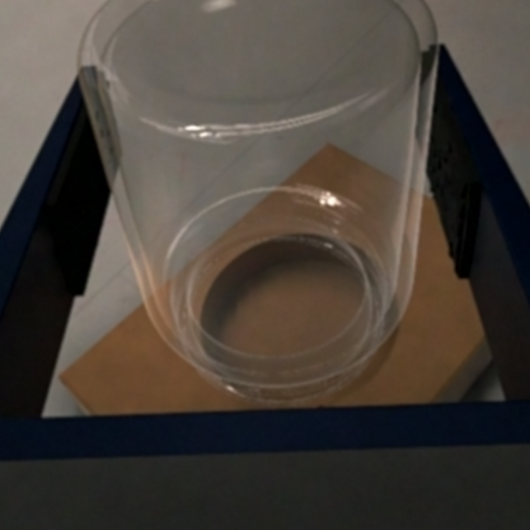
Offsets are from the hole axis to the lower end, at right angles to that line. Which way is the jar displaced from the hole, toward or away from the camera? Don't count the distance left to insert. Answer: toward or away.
toward

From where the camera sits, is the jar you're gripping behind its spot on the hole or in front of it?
In front

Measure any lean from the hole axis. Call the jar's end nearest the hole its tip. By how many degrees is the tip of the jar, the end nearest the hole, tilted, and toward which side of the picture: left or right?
5° to the left

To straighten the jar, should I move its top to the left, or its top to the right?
Top to the left

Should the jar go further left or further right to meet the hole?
right
